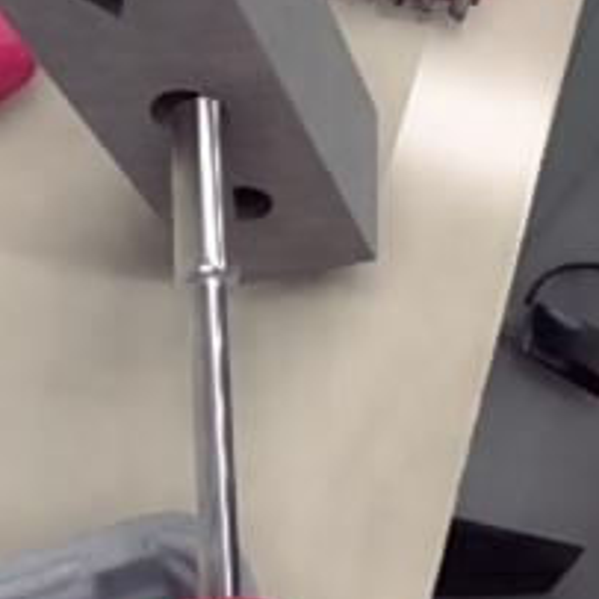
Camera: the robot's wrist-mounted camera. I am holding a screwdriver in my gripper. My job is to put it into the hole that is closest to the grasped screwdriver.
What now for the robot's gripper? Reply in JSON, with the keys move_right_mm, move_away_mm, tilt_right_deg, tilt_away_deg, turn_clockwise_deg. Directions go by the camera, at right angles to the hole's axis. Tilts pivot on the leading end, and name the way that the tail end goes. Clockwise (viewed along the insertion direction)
{"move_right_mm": -3.0, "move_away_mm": 2.0, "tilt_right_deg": -5, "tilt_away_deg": 1, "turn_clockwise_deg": 0}

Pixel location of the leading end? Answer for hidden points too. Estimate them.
(199, 115)

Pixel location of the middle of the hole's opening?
(182, 111)

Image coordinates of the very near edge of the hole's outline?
(183, 89)

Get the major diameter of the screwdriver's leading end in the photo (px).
60

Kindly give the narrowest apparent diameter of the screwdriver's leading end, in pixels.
38

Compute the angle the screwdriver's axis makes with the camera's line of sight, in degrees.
52.4

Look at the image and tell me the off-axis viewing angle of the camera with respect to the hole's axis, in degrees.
52.7

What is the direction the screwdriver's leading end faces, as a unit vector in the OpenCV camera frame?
[-0.03, -0.94, 0.33]

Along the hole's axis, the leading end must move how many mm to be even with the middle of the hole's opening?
2.2 mm

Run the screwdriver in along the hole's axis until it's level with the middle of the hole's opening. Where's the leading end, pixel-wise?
(200, 105)

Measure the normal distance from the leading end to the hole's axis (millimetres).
3.6
